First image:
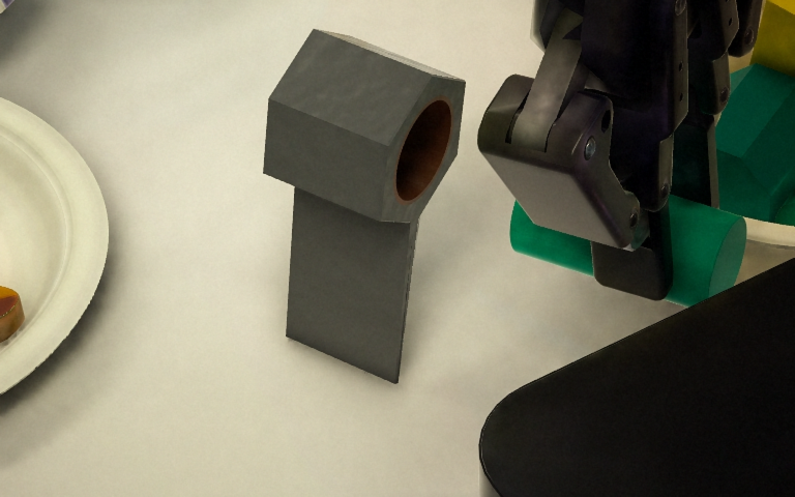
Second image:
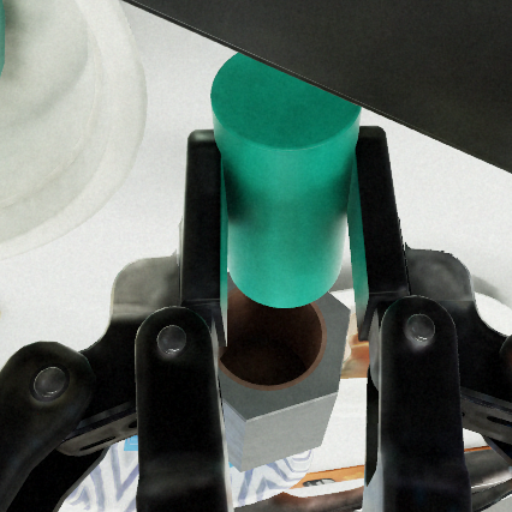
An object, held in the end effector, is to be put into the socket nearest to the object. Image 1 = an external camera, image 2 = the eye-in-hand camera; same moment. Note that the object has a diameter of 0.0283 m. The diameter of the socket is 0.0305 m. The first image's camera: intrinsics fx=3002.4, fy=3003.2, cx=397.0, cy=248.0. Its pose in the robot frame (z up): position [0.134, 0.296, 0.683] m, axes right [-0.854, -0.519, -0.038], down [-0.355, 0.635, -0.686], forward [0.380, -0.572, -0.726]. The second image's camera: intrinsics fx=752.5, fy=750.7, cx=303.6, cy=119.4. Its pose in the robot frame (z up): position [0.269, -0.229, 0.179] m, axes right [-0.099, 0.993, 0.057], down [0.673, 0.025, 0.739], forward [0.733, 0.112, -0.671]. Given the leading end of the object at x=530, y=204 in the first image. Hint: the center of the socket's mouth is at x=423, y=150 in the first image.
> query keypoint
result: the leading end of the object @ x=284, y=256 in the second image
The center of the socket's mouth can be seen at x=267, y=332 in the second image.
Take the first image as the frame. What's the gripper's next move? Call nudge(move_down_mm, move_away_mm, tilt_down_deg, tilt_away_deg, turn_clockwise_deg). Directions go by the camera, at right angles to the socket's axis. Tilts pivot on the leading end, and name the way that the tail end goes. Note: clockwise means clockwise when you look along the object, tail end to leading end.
nudge(-2.8, -0.3, 4, -2, 0)
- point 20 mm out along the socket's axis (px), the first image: x=484, y=174
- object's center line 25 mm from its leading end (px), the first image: x=612, y=229
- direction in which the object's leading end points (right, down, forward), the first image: [-0.89, -0.29, 0.36]
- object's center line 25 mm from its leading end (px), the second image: x=285, y=197
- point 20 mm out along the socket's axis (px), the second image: x=272, y=296
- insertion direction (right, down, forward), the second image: [-0.10, 0.67, 0.73]
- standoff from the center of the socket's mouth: 36.0 mm
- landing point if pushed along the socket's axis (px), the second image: x=274, y=325
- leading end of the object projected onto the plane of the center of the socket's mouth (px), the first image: x=420, y=159
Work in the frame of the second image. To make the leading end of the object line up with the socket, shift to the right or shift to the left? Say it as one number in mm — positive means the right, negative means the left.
-1.6
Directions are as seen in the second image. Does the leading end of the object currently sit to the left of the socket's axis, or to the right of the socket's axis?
right
